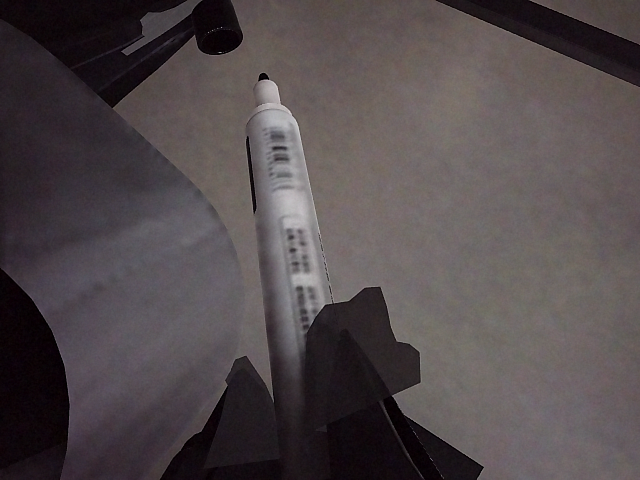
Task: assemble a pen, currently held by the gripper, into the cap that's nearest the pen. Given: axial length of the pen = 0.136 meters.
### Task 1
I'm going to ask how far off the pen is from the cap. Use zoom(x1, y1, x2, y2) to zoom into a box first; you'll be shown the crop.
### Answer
zoom(120, 0, 360, 240)
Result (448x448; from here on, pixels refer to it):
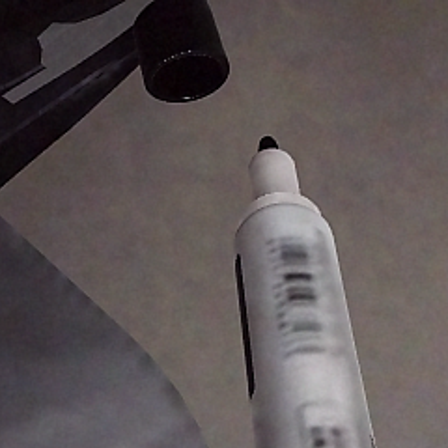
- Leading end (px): (266, 139)
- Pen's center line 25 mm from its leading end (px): (281, 235)
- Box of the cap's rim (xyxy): [152, 56, 222, 99]
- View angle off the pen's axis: 34.3 deg
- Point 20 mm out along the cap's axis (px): (218, 184)
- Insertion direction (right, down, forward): [-0.28, -0.92, 0.26]
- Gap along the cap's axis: 15 mm
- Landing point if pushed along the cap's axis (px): (244, 63)
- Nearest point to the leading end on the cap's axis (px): (209, 155)
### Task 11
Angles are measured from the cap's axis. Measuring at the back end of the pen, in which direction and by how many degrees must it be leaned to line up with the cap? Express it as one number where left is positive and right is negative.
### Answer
-5.2°
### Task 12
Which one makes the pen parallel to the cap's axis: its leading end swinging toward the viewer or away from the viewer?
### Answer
Toward
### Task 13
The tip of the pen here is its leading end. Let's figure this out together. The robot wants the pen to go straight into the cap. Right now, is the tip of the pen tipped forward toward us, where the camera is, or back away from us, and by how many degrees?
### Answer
Back away from us, 26.5 degrees.
